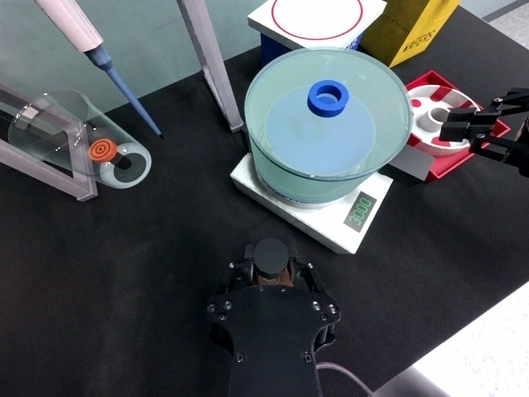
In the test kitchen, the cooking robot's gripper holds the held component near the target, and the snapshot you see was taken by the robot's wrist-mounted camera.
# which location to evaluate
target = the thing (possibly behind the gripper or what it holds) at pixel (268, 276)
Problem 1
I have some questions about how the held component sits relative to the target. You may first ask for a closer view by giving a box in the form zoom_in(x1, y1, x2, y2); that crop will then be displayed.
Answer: zoom_in(220, 230, 320, 330)
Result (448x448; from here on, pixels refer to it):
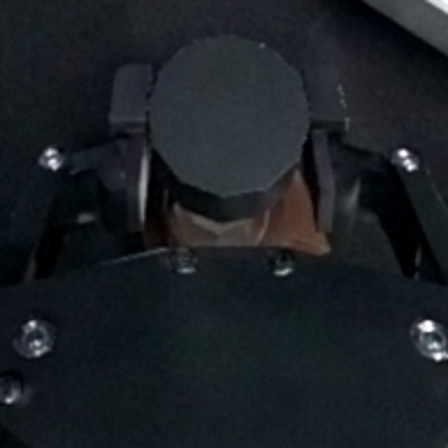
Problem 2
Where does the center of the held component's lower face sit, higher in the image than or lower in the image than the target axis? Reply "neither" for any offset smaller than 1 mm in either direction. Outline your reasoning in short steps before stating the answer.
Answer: Leading end at [225, 144], target at [215, 208]
Gap along the axis ≈ 11.6 mm
Pushed straight on, it lands at [226, 142]
Its miss has a component of 66.0 px toward the top of the picture
Scale that way ≈ 4.37 px/mm
Offset = 66.0 / 4.37 = 15.1 mm
Final answer: higher
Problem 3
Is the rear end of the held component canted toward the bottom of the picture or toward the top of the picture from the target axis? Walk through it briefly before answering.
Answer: Leading end at [225, 144]
20 mm back along its center line: [227, 113]
If it were straight, that would be at [223, 148]
The difference has a component of 34.8 px toward the top of the picture
At about 4.97 px/mm, that's 34.8 / 4.97 = 7.0 mm
Its rear end leans asin(7.0 / 20) = 20° that way, so its leading end points toward the bottom of the picture
Final answer: up
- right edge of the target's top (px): [266, 208]
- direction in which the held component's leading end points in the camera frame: [0.00, 0.61, 0.79]
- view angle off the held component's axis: 18°
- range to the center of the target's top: 20.9 cm
